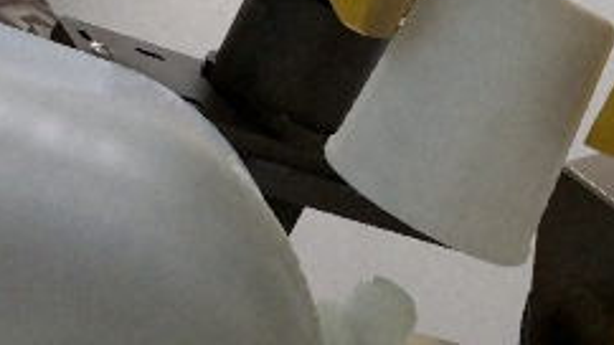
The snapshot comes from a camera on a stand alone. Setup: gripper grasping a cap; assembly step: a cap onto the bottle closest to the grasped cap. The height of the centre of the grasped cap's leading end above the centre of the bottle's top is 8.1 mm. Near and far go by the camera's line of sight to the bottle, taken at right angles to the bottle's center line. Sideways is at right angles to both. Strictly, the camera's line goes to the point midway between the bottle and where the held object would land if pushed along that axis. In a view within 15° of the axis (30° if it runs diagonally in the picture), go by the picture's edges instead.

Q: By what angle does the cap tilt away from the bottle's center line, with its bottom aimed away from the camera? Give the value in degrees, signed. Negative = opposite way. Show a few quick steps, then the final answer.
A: If it were straight, the cap would be seen about 74° from end-on
It's seen about 77° from end-on
Its back end leans 77 - 74 = 3° away from the camera, so its bottom points toward the camera
Answer: -3
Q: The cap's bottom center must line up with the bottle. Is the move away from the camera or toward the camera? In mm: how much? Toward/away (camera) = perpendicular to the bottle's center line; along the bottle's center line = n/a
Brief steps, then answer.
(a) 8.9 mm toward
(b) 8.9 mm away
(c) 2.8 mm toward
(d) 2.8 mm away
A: Bottom at (419, 203), bottle at (393, 290)
Gap along the axis ≈ 8.1 mm
Pushed straight on, it lands at (389, 259)
Its miss has a component of 24.8 px away from the camera
Scale that way ≈ 2.8 px/mm
Offset = 24.8 / 2.8 = 8.9 mm
Answer: a
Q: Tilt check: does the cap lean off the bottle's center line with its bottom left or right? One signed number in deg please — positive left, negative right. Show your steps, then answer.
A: Bottom at (419, 203)
20 mm back along its center line: (492, 60)
If it were straight, that would be at (496, 63)
The difference has a component of 4.6 px left
At about 9.52 px/mm, that's 4.6 / 9.52 = 0.5 mm
Its back end leans asin(0.5 / 20) = 1° that way, so its bottom points right
Answer: -1
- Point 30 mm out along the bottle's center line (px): (514, 69)
